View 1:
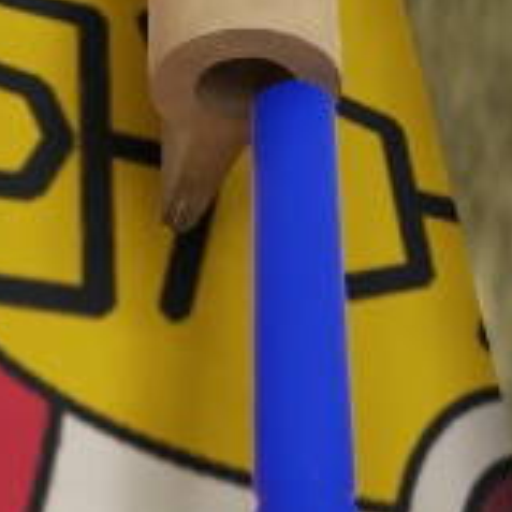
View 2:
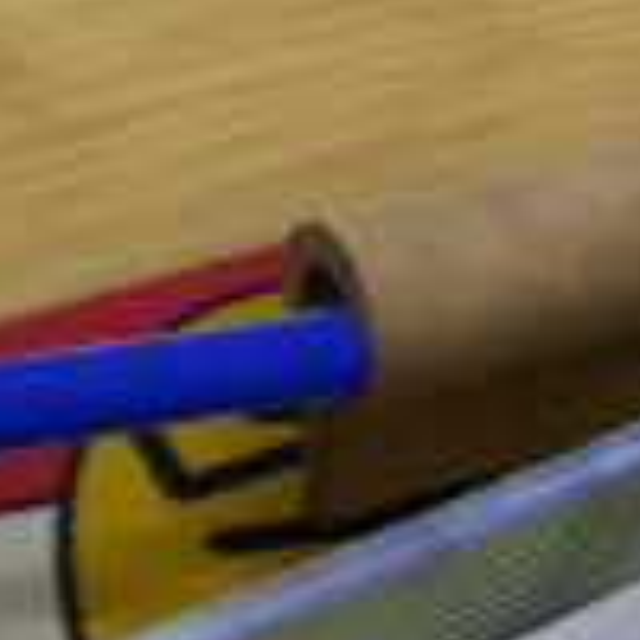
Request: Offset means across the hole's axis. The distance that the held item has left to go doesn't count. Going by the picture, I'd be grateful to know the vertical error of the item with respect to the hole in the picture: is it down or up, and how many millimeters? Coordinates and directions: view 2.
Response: Down, 3.0 mm

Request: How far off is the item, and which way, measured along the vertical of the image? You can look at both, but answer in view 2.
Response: 3.0 mm toward the bottom

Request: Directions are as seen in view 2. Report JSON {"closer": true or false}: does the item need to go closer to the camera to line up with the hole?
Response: {"closer": false}

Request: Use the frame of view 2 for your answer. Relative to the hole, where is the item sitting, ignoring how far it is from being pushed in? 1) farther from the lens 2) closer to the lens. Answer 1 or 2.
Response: 2

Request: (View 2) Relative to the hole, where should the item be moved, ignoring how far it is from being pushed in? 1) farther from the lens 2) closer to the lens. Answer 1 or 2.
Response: 1

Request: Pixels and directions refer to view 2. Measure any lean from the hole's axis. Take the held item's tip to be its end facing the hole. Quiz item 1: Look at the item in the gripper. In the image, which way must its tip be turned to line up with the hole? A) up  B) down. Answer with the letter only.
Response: A
